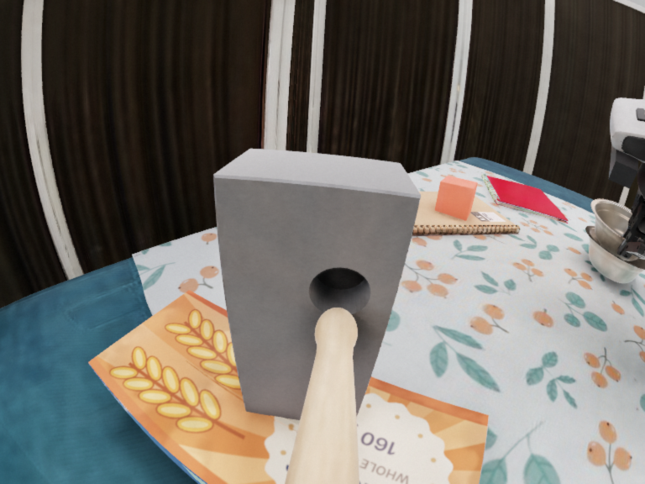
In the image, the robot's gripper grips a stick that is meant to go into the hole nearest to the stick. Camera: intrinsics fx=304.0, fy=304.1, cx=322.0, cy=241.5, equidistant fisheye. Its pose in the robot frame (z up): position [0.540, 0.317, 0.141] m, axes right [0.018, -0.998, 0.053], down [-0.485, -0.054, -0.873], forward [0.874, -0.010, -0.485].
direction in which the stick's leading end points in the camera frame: [0.09, -0.59, 0.80]
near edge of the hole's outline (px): (341, 267)
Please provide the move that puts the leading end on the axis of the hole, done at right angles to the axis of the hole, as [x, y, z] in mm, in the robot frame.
[0.0, 0.0, 5.7]
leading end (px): (337, 311)
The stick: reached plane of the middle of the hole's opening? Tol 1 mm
yes
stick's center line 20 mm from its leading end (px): (332, 375)
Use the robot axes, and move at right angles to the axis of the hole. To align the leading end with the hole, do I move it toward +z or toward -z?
+z
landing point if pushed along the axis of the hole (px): (338, 309)
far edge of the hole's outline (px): (338, 316)
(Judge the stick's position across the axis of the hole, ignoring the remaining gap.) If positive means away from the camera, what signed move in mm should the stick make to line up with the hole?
-5.7 mm
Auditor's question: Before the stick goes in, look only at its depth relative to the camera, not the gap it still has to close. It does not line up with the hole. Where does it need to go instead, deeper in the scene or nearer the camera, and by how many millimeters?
Nearer the camera, 5.7 mm
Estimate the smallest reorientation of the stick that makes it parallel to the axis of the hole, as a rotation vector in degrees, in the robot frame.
[0, 8, 0]
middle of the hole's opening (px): (339, 293)
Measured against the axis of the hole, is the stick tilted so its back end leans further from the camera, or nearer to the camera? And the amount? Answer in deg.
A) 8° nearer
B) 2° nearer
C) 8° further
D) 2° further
C
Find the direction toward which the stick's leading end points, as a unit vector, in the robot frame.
[0.99, -0.07, 0.13]
